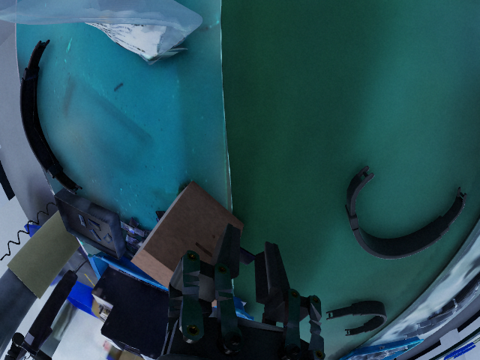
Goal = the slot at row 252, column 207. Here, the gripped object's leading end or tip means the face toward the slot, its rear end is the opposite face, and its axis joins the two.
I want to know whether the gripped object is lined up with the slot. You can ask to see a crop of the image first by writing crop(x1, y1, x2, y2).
crop(170, 210, 270, 310)
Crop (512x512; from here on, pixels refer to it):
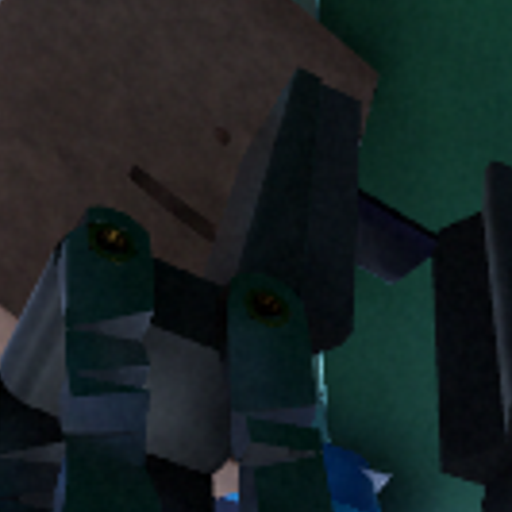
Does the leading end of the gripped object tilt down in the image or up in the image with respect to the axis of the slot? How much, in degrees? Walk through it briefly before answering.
Leading end at [333, 249]
10 mm back along its center line: [365, 222]
If it were straight, that would be at [370, 229]
The difference has a component of 8.2 px up in the image
At about 5.51 px/mm, that's 8.2 / 5.51 = 1.5 mm
Its rear end leans asin(1.5 / 10) = 9° that way, so its leading end points down in the image
Final answer: 9 deg down
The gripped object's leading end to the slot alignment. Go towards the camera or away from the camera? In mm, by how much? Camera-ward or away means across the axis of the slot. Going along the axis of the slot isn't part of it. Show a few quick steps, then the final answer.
Leading end at [333, 249], slot at [188, 216]
Gap along the axis ≈ 19.7 mm
Pushed straight in, it lands at [266, 284]
Its miss has a component of 31.6 px away from the camera
Scale that way ≈ 3.67 px/mm
Offset = 31.6 / 3.67 = 8.6 mm
Final answer: 8.6 mm towards
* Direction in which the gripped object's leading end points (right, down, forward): [-0.59, 0.68, 0.43]
